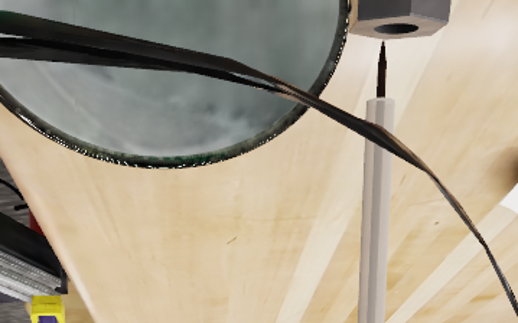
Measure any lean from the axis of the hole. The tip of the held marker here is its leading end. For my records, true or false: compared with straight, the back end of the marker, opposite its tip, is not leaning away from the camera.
True
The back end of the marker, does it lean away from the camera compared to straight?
No
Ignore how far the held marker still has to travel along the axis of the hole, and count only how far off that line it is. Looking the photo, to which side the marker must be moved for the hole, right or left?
Right
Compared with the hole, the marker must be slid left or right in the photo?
Right
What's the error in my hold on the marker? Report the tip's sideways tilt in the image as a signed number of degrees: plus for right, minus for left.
-3°
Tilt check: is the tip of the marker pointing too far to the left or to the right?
left
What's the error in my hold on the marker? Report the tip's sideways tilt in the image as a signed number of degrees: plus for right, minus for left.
-3°
